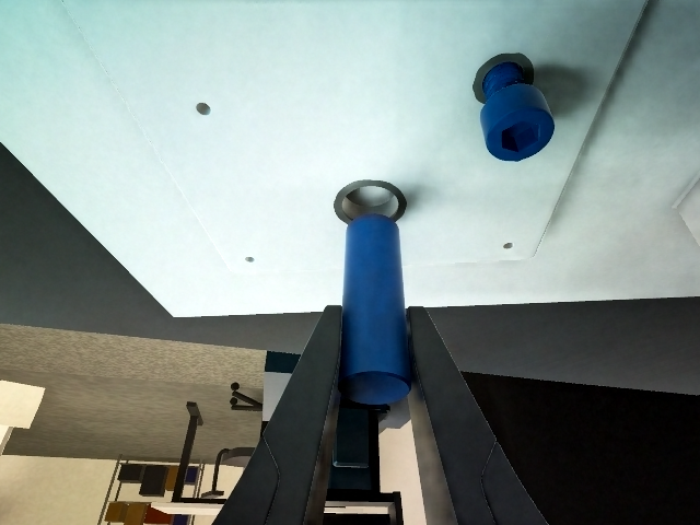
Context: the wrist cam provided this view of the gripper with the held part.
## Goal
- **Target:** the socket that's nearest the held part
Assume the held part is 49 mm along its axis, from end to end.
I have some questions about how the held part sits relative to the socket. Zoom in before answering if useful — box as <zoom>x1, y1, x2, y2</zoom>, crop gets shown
<zoom>190, 100, 520, 430</zoom>
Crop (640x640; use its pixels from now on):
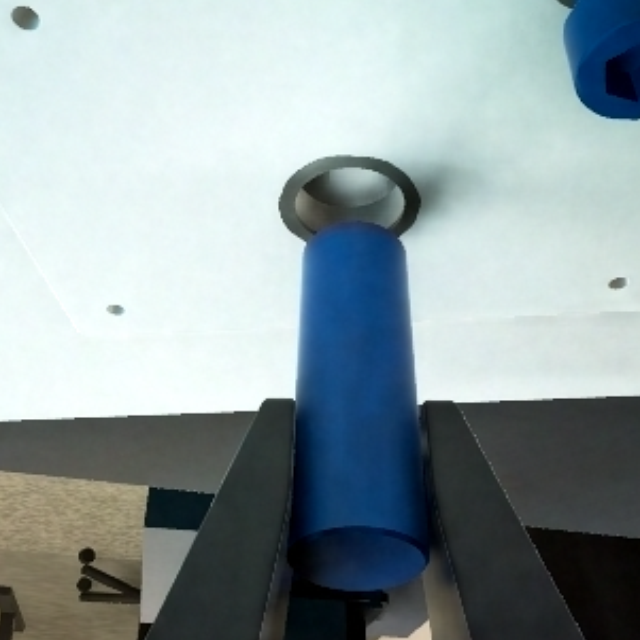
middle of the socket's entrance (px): [349, 207]
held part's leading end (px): [354, 258]
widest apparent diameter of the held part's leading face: 104 px
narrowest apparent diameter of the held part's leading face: 75 px
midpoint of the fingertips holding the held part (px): [345, 418]
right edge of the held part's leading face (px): [406, 257]
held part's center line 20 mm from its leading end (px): [355, 359]
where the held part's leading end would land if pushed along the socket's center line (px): [353, 222]
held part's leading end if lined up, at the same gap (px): [350, 244]
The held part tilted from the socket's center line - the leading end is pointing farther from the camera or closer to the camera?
farther
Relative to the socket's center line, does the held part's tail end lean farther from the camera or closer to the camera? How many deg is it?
7° closer
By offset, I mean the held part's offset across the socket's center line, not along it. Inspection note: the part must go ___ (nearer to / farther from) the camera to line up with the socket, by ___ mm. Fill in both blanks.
Nearer to, 3.4 mm
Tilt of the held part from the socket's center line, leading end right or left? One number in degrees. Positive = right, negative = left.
0
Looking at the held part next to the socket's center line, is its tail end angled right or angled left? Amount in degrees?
0°
